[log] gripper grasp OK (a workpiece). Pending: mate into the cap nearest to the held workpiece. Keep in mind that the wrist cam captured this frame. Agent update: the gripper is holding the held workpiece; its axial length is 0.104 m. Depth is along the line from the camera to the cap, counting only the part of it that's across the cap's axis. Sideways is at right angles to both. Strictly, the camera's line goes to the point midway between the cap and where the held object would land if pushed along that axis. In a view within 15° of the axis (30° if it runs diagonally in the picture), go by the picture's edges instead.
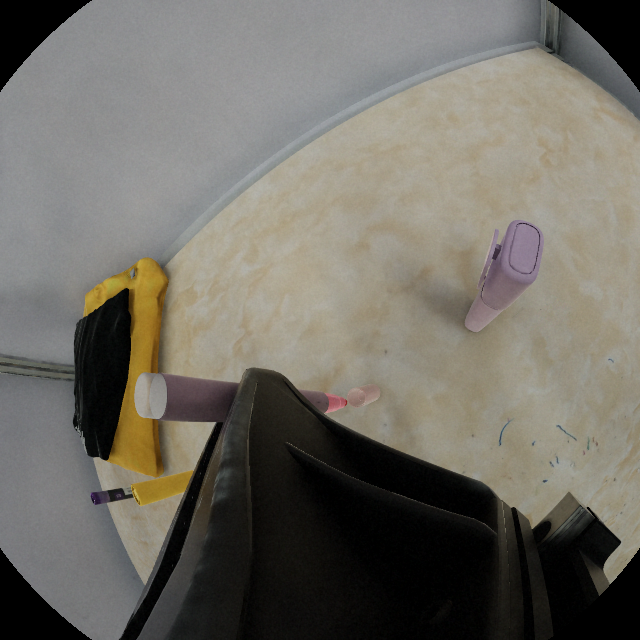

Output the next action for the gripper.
Swing the workpiece's back end 7 degrees down in the image and 7 degrees closer to the camera, pivoting on its leading end. Then push it straight in.
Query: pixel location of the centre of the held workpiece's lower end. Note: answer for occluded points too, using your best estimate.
(345, 402)
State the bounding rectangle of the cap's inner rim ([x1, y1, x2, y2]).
[348, 388, 365, 406]
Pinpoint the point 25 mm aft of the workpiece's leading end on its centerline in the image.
(320, 403)
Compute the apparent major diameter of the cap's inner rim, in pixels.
18
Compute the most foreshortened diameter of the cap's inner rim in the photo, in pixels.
17
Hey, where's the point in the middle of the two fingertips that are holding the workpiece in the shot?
(229, 392)
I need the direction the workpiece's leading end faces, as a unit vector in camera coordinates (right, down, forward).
[0.54, 0.24, 0.81]
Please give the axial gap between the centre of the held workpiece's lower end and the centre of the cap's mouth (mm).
23.0
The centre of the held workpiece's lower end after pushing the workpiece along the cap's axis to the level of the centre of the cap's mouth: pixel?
(357, 398)
